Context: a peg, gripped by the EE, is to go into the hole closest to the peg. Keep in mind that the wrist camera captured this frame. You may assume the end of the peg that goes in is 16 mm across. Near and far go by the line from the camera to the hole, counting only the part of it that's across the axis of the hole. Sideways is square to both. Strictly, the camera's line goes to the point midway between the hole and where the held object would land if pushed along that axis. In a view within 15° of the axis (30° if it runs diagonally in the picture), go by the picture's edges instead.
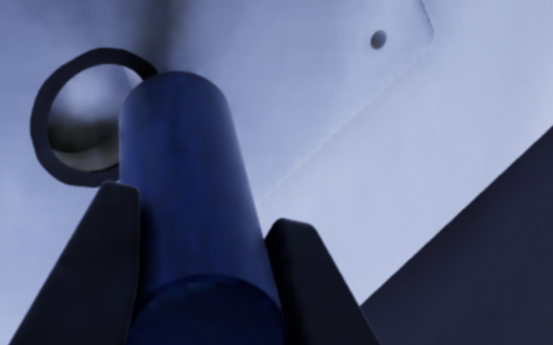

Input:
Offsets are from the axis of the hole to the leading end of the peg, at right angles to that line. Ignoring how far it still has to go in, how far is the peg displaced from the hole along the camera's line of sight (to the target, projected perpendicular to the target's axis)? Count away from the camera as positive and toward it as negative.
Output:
+3.9 mm

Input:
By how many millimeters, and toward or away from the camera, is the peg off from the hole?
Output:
3.9 mm away from the camera.

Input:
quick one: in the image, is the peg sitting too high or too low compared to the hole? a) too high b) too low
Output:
a

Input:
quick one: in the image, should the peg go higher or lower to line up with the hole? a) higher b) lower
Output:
b

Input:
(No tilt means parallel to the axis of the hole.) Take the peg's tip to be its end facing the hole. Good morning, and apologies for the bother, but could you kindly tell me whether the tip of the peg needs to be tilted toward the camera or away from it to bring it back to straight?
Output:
Toward

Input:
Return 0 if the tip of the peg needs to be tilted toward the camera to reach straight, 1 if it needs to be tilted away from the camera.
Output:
0

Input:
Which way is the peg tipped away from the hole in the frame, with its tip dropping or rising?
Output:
rising

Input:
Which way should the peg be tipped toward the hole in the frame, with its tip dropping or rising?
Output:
dropping
